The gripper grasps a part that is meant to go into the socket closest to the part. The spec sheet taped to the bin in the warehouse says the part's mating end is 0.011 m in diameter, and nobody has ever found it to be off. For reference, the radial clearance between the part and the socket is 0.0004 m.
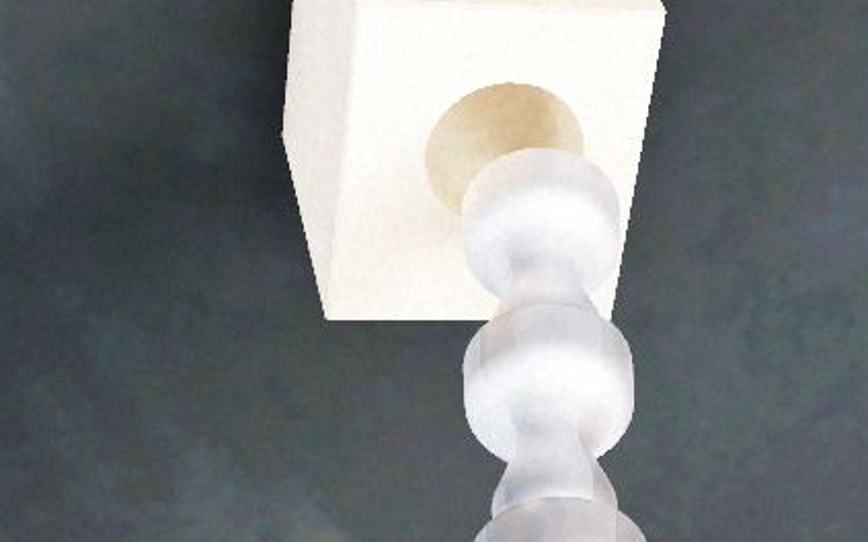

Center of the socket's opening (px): (505, 154)
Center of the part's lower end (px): (540, 207)
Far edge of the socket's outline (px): (528, 219)
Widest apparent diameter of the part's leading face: 158 px
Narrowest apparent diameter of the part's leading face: 123 px
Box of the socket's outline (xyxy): [425, 82, 584, 224]
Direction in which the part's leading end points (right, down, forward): [-0.06, -0.73, 0.68]
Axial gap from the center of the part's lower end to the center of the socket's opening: 10 mm
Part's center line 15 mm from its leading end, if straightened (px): (585, 330)
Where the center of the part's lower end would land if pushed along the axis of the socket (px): (513, 134)
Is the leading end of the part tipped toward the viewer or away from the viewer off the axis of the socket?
Toward
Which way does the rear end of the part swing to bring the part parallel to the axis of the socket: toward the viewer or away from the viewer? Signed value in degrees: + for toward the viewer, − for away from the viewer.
4
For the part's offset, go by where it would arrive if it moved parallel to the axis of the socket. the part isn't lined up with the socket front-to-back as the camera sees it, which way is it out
forward, toward the camera
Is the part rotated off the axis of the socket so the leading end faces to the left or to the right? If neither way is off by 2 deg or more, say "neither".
Right
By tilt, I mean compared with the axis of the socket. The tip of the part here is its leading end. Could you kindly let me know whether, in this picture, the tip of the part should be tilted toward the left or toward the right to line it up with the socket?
The tip should be tilted toward the left.
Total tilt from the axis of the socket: 12 deg
